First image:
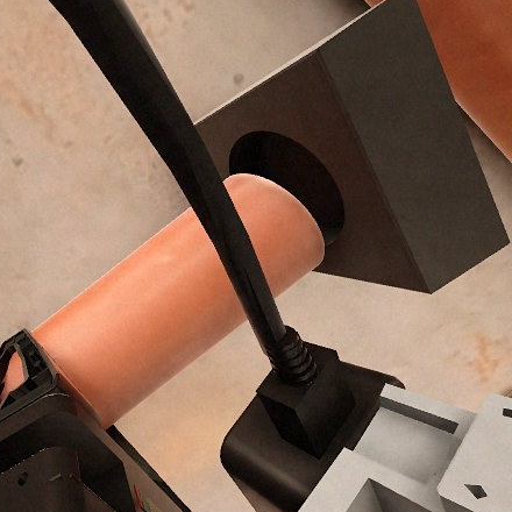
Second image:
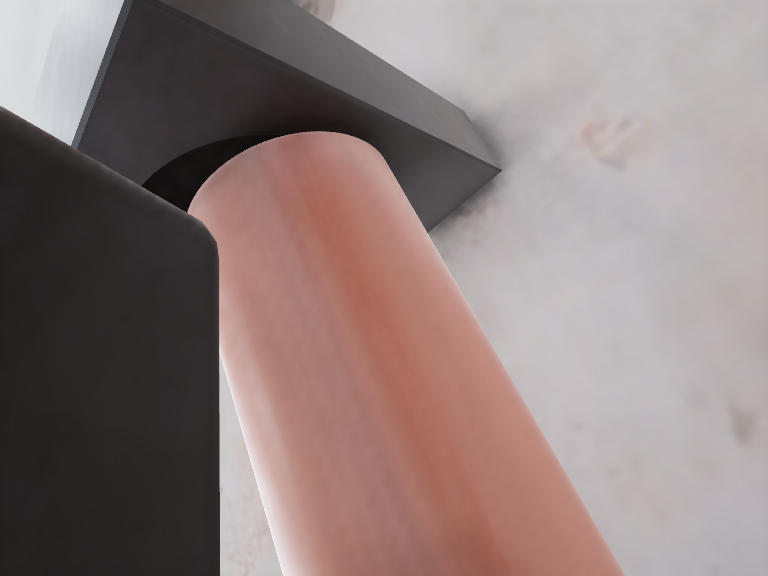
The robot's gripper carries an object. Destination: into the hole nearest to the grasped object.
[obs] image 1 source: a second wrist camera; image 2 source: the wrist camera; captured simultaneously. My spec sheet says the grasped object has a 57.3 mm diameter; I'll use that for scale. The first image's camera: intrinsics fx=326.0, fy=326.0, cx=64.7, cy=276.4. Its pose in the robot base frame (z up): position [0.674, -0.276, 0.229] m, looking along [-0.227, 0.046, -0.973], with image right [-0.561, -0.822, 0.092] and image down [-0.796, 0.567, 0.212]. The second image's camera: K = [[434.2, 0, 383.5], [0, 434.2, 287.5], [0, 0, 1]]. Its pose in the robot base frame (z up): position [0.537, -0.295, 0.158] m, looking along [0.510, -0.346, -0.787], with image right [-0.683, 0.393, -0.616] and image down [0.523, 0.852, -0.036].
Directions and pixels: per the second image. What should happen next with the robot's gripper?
Swing the object's rear end 4° away from the camera, pivoting on its leading end. Move the object 13 mm left and 4 mm away from the camera. Then slide it straight in.
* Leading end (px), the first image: [266, 222]
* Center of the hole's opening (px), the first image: [277, 192]
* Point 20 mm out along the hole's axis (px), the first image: [240, 218]
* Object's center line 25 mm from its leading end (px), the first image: [225, 255]
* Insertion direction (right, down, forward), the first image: [0.82, -0.57, -0.05]
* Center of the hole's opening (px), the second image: [248, 216]
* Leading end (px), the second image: [296, 214]
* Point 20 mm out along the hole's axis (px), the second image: [269, 275]
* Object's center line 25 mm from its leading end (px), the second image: [327, 288]
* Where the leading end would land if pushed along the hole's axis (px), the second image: [287, 194]
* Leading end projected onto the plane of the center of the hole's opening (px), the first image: [279, 214]
